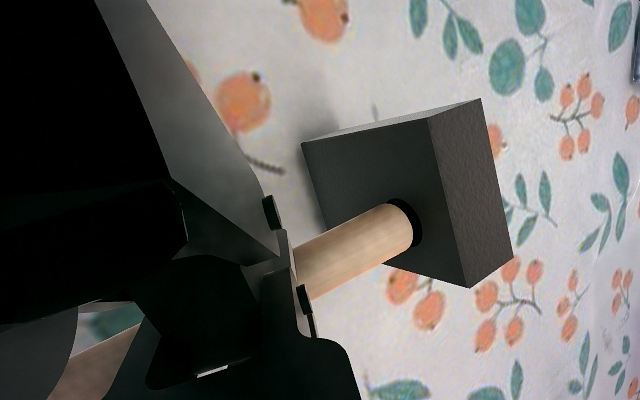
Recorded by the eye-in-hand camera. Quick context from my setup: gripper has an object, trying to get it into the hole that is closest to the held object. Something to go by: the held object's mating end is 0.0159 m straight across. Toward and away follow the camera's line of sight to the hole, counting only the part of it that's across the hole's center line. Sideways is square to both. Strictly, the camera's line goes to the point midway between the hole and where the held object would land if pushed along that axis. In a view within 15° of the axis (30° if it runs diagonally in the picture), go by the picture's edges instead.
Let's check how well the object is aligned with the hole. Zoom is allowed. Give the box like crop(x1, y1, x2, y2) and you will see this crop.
crop(300, 160, 470, 330)
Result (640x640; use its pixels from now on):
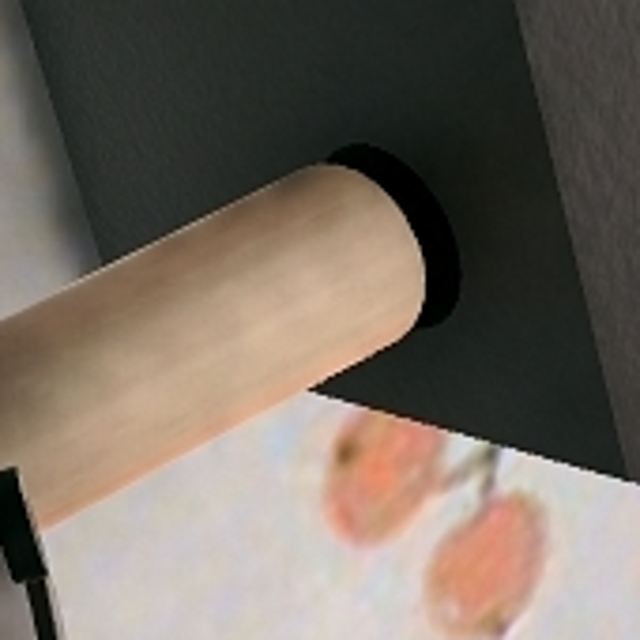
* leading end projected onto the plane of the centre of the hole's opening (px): (404, 225)
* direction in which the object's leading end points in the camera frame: [0.85, -0.37, 0.38]
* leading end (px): (384, 235)

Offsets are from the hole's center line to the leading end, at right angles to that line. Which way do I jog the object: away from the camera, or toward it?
away

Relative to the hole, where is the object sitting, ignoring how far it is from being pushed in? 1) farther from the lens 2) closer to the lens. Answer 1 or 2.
2
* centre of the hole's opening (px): (385, 237)
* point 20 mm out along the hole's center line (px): (204, 332)
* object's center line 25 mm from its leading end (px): (137, 363)

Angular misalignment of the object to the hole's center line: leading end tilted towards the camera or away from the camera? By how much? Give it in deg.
towards, 4°

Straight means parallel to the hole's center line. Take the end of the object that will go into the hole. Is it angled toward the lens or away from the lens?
Toward the lens
